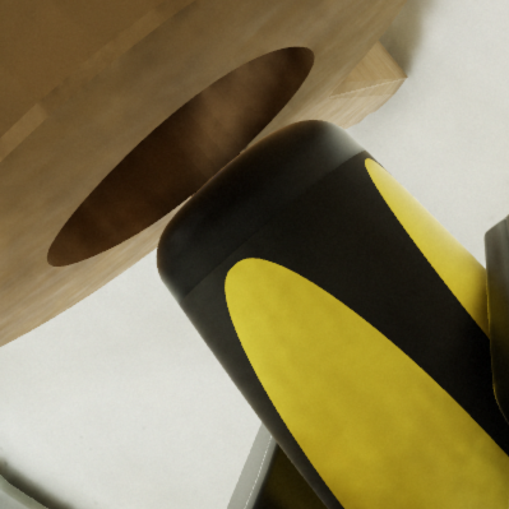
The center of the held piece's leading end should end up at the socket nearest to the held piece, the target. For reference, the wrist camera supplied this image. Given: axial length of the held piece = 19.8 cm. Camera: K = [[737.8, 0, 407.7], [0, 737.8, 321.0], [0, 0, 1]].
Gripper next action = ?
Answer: Move the held piece 2 mm left and 7 mm toward the camera. Then slide it straight in.

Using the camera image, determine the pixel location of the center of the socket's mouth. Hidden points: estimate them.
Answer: (189, 158)

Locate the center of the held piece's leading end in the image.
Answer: (226, 169)

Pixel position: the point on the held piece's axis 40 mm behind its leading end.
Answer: (476, 462)

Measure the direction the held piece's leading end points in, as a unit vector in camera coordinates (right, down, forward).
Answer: [-0.64, -0.76, -0.15]

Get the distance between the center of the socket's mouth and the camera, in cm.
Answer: 7.1 cm

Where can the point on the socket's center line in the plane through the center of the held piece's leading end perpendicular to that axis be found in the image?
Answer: (202, 173)

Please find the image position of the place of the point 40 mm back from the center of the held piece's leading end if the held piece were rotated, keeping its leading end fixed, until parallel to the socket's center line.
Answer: (481, 461)
